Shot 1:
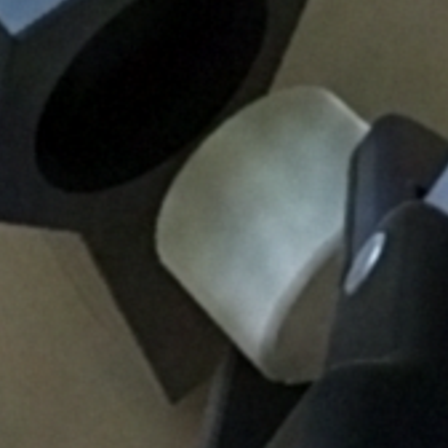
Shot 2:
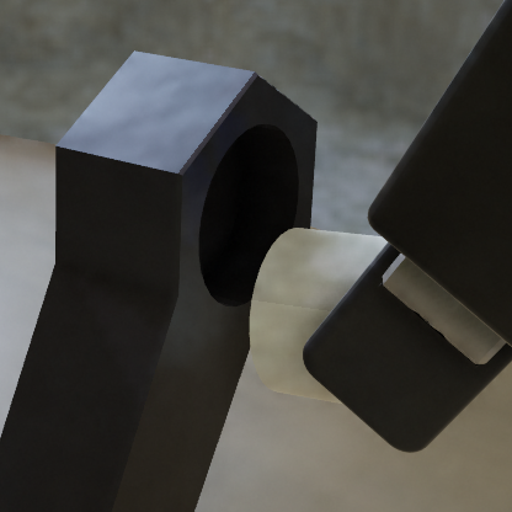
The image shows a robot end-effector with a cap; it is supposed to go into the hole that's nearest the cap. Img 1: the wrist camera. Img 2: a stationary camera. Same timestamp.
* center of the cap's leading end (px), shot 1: (254, 184)
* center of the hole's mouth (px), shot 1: (156, 84)
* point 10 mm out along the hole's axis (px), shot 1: (217, 147)
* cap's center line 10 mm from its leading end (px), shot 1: (312, 242)
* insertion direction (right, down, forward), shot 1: [-0.66, -0.65, 0.38]
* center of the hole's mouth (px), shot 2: (251, 216)
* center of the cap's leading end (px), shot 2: (290, 309)
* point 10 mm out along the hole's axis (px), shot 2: (305, 229)
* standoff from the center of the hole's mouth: 9.9 mm
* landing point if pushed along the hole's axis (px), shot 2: (236, 295)
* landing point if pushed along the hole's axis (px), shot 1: (198, 125)

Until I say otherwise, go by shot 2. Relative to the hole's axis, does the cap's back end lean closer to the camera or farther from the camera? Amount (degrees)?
0 degrees

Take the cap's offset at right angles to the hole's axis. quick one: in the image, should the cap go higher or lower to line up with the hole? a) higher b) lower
a

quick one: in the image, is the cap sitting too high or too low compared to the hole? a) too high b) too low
b

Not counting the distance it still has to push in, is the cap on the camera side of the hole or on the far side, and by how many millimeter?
On the far side, 2.0 mm.

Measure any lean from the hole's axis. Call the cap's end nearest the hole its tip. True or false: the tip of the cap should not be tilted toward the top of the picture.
False
